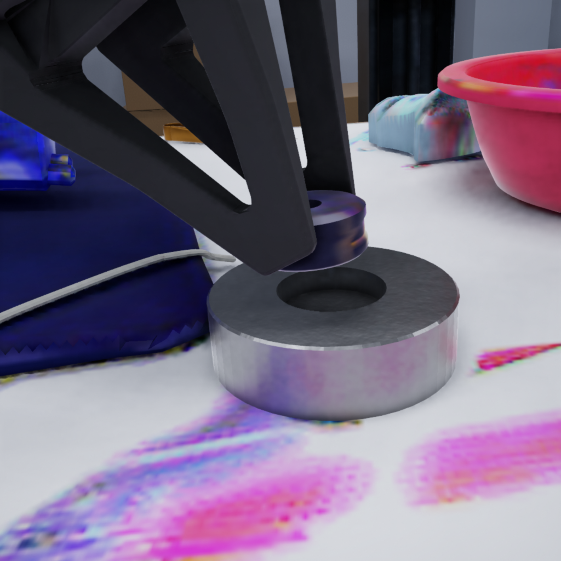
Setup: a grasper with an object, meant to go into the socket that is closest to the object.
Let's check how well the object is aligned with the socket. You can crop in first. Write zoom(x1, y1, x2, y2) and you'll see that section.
zoom(200, 110, 500, 410)
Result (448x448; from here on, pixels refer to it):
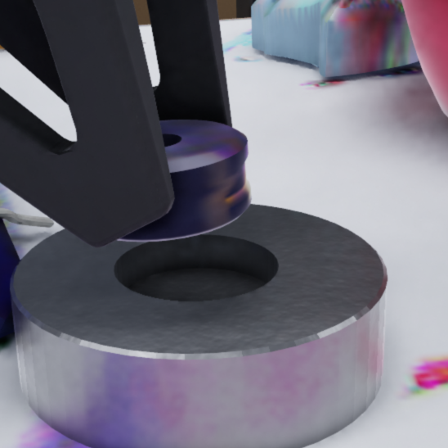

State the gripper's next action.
Swing the object's tail end 3° to the right, pivoting on its leading end. Move the object 0.50 cm to the right and 1.19 cm further from the camera. Then guide it straight in.

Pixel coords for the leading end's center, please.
[162, 211]

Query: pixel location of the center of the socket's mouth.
[195, 265]

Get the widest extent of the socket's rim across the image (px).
164

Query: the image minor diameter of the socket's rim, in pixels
67

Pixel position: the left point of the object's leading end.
[75, 219]

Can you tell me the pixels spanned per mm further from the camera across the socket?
2.3

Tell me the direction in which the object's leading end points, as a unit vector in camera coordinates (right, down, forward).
[0.11, 0.92, 0.36]

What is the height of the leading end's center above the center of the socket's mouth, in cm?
1.47

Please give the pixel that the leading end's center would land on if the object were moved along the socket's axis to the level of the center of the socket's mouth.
[166, 296]

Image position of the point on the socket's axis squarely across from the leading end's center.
[193, 184]
